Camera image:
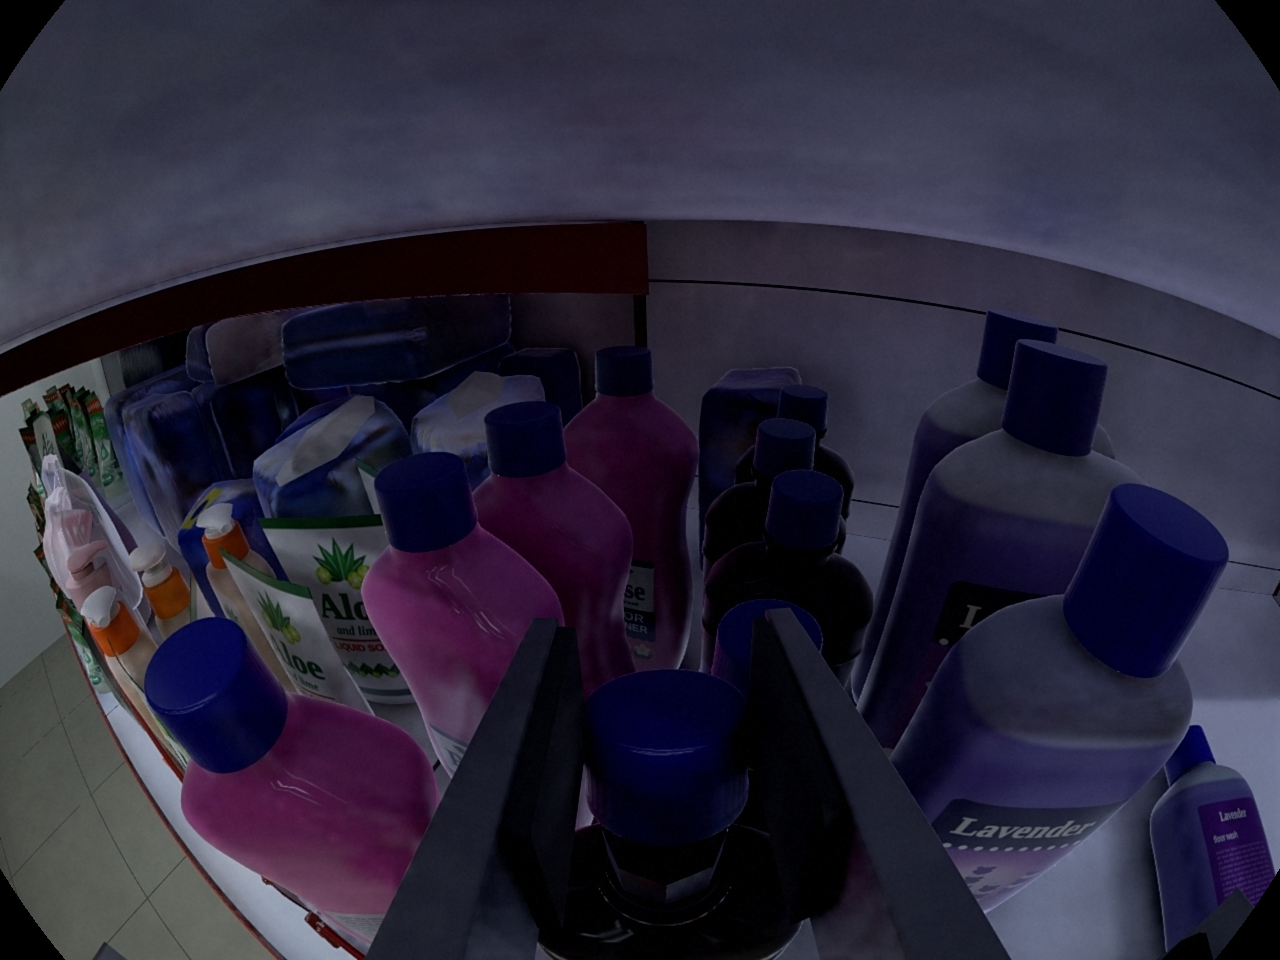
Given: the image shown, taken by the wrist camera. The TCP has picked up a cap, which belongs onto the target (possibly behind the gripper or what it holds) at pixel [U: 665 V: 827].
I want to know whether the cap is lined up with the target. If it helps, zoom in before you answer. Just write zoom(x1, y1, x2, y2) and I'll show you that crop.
zoom(540, 640, 860, 960)
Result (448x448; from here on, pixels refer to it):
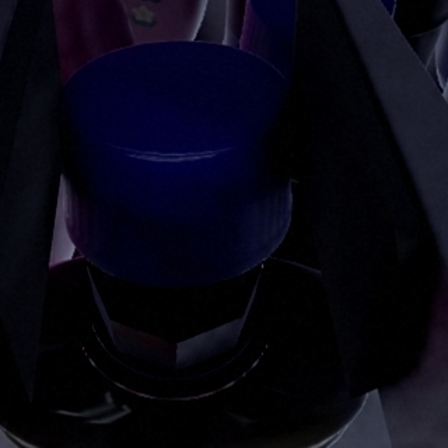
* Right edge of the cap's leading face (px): [290, 206]
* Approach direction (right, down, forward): [0.03, 0.89, 0.46]
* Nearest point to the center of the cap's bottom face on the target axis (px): [176, 239]
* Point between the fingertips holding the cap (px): [173, 54]
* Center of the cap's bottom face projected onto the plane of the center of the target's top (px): [177, 236]
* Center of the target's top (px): [175, 263]
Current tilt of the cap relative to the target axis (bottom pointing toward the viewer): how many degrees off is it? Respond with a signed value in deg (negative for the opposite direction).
21.3
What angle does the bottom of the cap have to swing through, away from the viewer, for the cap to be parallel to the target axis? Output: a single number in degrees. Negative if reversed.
21.3
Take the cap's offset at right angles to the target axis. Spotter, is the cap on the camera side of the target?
No
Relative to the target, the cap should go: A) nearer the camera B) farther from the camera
A
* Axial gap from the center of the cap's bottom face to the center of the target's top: 0.76 cm
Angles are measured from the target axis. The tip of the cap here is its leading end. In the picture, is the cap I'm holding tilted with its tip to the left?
No
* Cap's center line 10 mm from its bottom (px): [176, 150]
